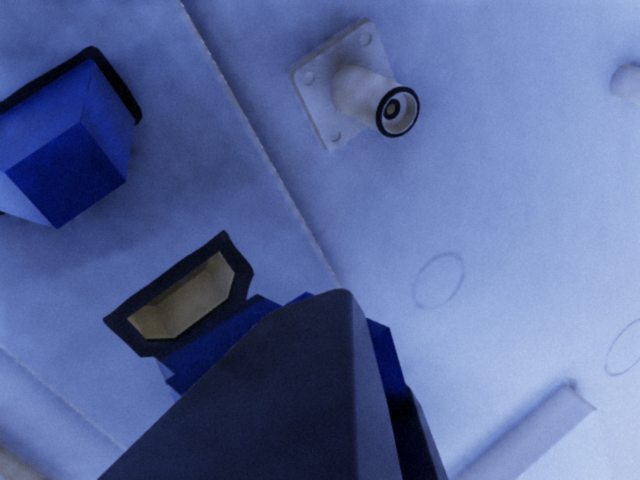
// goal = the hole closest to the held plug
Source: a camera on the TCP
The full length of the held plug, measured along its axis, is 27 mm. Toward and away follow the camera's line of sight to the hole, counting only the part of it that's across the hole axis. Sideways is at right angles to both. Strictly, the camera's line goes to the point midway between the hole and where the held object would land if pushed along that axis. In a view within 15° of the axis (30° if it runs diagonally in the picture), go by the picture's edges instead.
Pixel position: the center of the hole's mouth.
[186, 302]
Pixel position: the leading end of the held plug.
[217, 346]
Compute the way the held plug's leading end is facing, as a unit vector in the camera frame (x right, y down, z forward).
[-0.58, -0.18, 0.79]
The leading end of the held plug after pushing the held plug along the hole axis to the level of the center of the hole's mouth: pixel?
[171, 276]
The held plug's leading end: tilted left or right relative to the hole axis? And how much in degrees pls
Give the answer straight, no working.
left, 12 degrees
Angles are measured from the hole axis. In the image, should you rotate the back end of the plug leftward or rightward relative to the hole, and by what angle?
Leftward, 12°
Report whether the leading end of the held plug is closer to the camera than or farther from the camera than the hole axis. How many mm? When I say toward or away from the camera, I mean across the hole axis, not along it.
closer, 6.3 mm
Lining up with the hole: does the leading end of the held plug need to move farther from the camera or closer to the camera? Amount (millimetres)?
farther, 6.3 mm
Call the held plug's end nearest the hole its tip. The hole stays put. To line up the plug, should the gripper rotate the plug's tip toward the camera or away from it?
Rotate the tip 11° toward the camera.
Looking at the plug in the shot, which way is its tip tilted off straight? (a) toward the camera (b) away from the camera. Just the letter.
b
